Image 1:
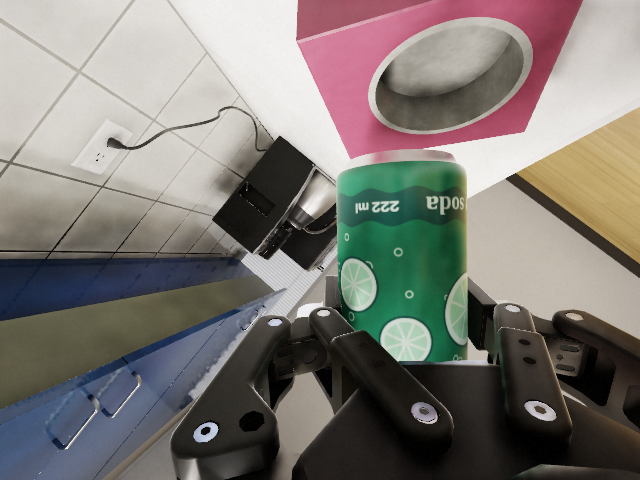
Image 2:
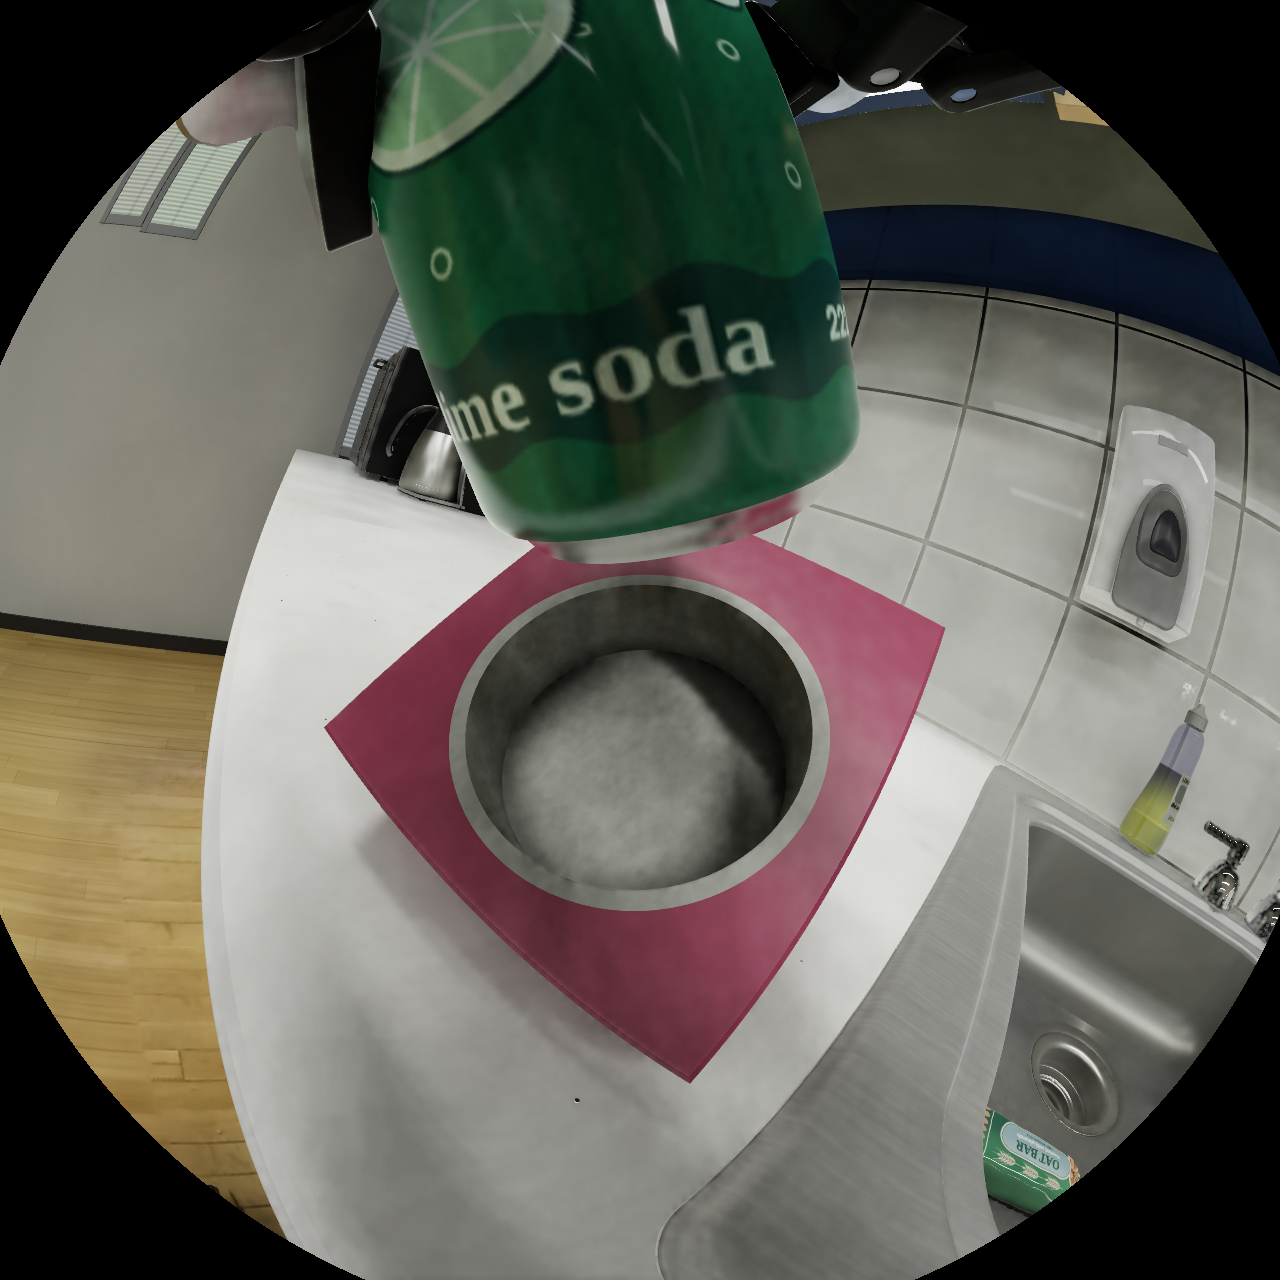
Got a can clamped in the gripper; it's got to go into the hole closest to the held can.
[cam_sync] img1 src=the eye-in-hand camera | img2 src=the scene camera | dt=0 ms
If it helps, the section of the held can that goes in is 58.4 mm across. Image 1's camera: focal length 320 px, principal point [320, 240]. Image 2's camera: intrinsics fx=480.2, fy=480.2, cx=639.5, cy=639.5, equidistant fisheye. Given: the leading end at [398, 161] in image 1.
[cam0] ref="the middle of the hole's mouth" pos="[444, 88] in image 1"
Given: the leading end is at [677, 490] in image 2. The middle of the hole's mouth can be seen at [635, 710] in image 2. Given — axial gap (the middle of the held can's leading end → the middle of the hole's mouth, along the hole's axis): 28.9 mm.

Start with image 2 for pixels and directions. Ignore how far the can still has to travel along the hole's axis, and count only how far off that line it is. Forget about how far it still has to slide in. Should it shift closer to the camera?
Yes
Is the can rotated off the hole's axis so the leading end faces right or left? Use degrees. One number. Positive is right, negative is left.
+11
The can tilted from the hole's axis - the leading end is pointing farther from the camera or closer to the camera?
closer
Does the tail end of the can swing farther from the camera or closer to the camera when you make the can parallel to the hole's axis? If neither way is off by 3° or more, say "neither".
closer
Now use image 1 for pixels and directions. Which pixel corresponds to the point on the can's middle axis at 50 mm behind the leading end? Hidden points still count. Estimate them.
[399, 267]
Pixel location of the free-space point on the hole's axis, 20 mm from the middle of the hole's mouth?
[448, 126]
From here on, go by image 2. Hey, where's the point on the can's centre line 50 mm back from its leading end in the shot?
[591, 186]
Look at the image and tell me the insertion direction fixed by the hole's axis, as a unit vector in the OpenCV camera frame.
[0.06, 0.63, 0.77]
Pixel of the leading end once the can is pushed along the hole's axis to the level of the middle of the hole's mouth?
[678, 612]
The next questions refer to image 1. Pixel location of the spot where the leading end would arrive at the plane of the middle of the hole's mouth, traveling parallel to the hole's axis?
[394, 109]
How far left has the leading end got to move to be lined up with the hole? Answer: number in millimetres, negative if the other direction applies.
-22.9
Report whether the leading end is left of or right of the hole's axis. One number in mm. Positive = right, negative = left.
-22.9
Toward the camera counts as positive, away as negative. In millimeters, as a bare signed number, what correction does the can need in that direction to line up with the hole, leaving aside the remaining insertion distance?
6.6
